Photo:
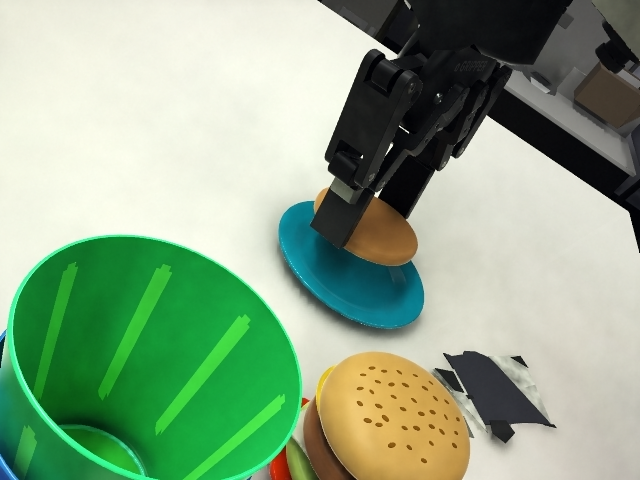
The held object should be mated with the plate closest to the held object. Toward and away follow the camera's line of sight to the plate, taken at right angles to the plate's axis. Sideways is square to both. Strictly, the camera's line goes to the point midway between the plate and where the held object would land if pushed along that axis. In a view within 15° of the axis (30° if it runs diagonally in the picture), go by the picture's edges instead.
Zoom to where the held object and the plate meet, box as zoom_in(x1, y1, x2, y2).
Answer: zoom_in(200, 140, 440, 380)
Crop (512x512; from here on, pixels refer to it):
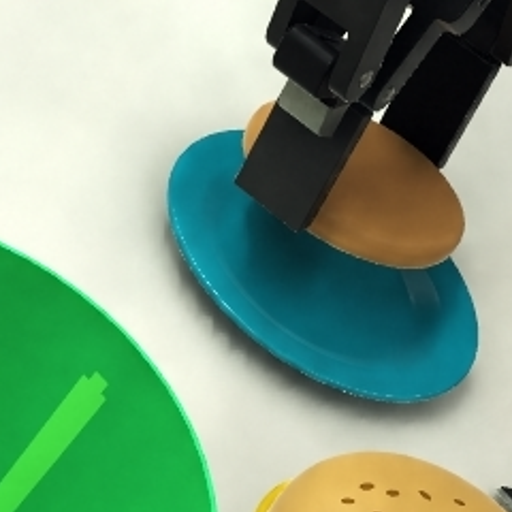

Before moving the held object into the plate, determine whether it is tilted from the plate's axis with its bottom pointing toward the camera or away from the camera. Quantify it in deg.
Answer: 4° toward

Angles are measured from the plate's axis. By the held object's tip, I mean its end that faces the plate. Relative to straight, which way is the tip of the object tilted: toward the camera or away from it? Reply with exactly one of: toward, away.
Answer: toward

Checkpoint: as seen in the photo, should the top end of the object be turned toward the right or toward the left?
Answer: right

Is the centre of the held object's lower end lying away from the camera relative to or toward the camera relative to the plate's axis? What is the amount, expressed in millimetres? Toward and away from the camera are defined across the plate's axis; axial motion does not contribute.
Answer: 0.9 mm away

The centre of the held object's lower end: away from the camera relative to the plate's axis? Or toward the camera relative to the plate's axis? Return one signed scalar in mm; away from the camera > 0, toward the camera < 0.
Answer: 0.9
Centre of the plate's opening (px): (328, 255)
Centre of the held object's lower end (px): (346, 194)
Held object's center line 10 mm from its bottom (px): (363, 165)
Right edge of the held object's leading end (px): (445, 257)
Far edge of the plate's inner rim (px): (376, 190)
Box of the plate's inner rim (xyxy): [185, 141, 464, 382]
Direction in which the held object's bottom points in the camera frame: [-0.44, 0.76, 0.48]
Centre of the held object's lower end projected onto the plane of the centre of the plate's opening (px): (311, 240)
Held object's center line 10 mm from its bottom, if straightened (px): (365, 168)
